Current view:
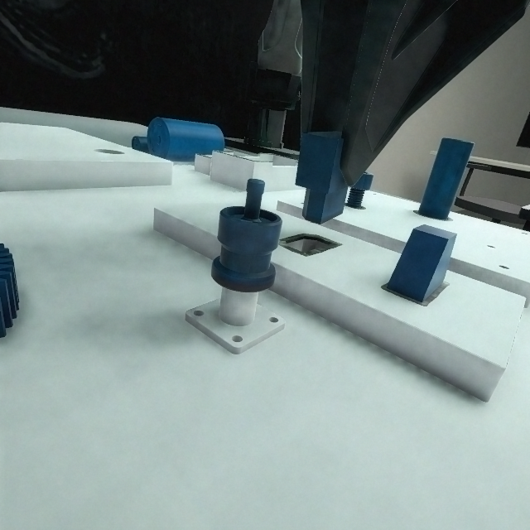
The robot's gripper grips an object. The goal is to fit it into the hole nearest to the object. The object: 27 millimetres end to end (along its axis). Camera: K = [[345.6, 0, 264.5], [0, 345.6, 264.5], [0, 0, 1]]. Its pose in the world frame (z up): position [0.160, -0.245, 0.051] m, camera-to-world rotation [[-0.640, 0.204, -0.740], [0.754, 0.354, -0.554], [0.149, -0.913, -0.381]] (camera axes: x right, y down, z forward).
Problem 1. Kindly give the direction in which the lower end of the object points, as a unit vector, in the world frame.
[-0.10, -0.02, -1.00]
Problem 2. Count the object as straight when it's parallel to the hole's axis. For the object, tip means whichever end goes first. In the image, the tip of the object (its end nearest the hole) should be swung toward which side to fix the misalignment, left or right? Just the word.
left
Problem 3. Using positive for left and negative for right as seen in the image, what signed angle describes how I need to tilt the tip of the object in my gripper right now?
2°
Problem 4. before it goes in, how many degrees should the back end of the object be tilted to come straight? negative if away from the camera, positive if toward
-5°
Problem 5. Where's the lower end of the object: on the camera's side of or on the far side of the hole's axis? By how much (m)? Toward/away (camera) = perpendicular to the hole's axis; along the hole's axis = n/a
0.0077 m to the far side
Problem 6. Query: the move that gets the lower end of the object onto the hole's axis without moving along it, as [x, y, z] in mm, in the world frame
[7.9, 1.5, 0.0]
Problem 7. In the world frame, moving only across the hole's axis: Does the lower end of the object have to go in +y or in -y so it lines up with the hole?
+y
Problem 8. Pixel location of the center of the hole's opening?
(307, 242)
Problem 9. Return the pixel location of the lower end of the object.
(320, 215)
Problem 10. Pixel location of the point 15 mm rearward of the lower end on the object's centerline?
(328, 172)
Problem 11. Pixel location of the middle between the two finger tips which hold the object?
(327, 171)
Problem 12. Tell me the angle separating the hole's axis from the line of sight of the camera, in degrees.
72
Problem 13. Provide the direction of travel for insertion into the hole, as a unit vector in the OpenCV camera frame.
[-0.15, 0.91, 0.38]
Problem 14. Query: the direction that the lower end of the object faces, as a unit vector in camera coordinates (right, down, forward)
[-0.10, 0.88, 0.46]
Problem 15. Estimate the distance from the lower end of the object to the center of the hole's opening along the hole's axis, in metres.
0.0085
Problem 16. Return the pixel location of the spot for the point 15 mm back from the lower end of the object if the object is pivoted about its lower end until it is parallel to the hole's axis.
(330, 171)
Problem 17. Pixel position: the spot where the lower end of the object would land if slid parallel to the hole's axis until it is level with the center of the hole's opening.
(315, 238)
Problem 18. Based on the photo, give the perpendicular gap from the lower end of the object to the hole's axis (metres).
0.0081
